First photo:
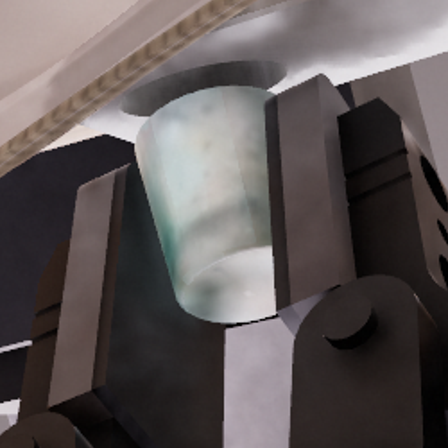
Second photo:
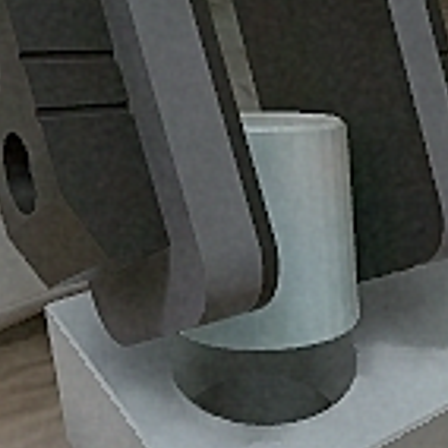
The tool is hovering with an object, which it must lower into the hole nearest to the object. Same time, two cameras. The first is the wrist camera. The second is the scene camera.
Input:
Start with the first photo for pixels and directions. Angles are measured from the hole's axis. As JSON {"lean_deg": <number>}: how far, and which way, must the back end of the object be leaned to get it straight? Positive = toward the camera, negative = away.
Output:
{"lean_deg": -20.5}
